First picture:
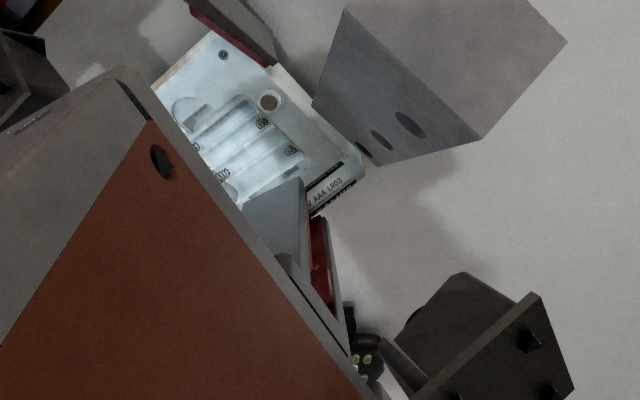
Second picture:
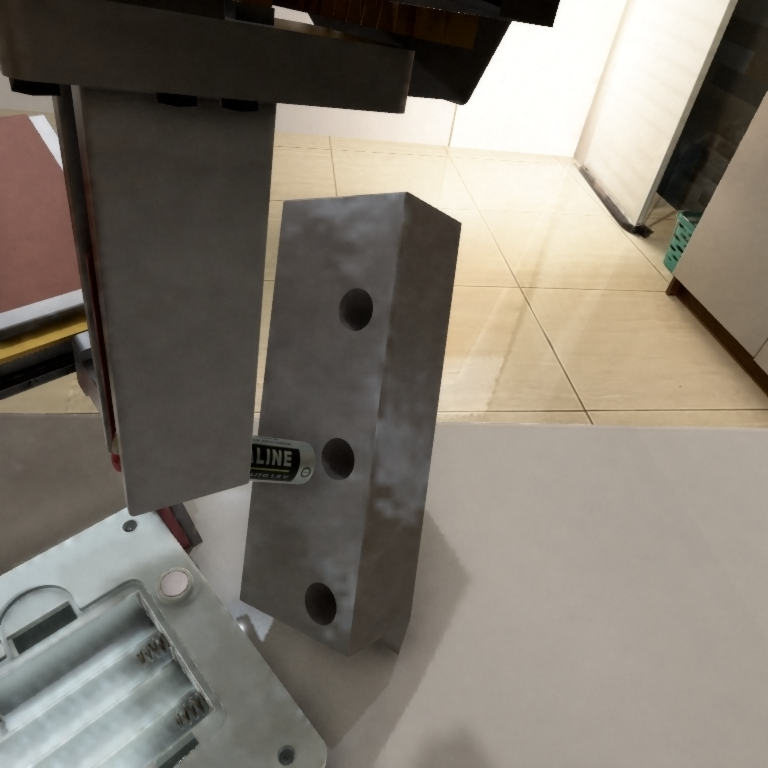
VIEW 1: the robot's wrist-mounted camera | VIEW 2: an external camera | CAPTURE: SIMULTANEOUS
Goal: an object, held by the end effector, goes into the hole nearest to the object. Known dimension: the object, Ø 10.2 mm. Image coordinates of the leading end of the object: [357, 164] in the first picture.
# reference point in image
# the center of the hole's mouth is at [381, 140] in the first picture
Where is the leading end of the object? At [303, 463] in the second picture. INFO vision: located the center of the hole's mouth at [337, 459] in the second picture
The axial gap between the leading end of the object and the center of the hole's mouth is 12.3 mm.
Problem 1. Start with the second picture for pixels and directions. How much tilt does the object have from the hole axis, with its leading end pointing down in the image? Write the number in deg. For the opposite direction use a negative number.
11
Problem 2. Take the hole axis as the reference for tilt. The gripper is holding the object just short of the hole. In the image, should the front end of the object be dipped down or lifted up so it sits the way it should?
up
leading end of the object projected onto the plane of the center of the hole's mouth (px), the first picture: [380, 138]
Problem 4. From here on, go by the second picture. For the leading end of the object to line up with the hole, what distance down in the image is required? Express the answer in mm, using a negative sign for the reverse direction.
0.3
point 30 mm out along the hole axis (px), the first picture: [326, 202]
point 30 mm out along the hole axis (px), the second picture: [249, 472]
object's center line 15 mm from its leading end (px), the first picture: [325, 189]
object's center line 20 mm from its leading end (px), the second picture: [230, 455]
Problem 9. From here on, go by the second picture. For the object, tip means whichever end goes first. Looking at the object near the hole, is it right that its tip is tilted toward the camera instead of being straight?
Yes
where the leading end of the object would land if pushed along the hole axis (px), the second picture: [335, 458]
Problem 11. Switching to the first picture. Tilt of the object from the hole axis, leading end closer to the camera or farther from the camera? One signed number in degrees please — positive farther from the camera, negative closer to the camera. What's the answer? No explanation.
9
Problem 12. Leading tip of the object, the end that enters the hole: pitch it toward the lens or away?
Toward the lens
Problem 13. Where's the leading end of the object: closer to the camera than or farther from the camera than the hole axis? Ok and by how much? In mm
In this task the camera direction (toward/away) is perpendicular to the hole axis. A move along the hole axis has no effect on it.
0.1 mm closer
